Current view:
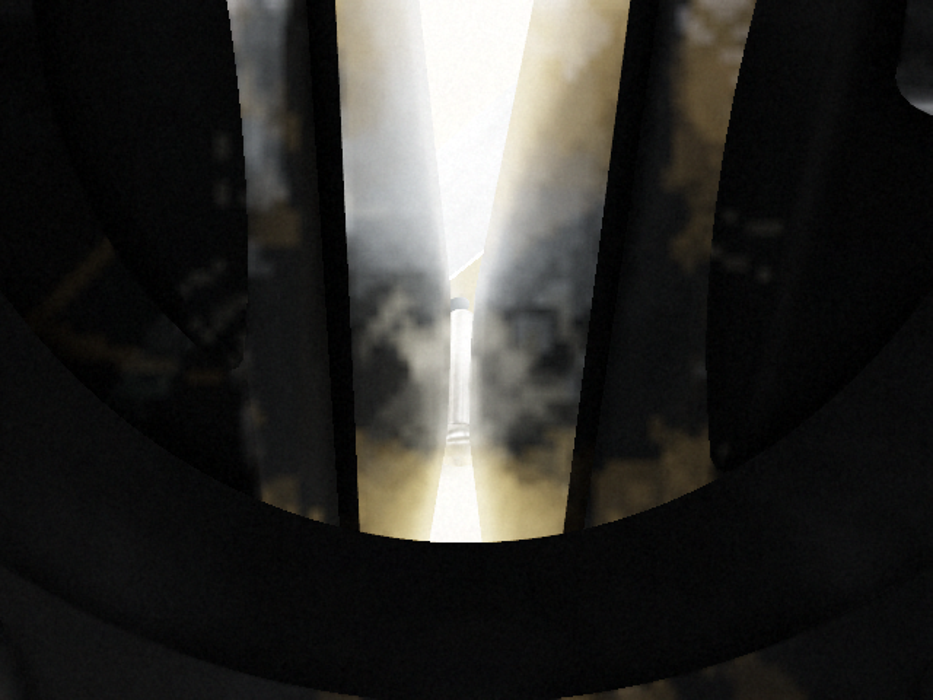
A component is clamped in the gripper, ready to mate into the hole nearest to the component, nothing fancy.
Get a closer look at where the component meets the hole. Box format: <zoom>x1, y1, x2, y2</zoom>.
<zoom>420, 260, 620, 460</zoom>
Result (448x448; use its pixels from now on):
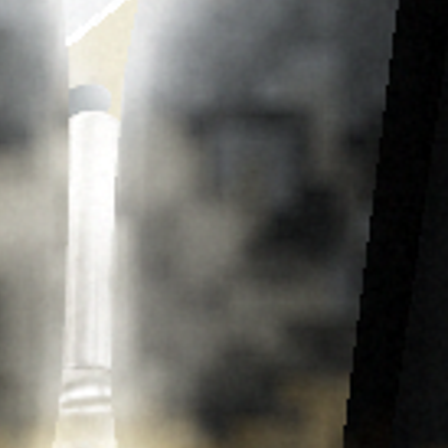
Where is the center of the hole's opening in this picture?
(74, 112)
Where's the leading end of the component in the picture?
(93, 126)
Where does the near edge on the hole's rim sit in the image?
(62, 92)
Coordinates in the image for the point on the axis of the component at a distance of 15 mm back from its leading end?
(88, 278)
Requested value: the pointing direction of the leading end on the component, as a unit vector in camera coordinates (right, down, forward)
[0.02, -0.82, 0.57]
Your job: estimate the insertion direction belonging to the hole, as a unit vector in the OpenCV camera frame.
[-0.43, -0.74, 0.52]
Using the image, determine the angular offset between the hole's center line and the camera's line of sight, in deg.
55
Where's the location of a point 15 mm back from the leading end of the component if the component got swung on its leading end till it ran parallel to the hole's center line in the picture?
(175, 262)
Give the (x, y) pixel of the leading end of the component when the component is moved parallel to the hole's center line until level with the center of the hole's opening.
(83, 110)
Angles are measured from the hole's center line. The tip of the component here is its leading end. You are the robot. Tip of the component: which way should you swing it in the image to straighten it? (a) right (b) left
b
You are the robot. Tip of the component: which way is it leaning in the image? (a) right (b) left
a
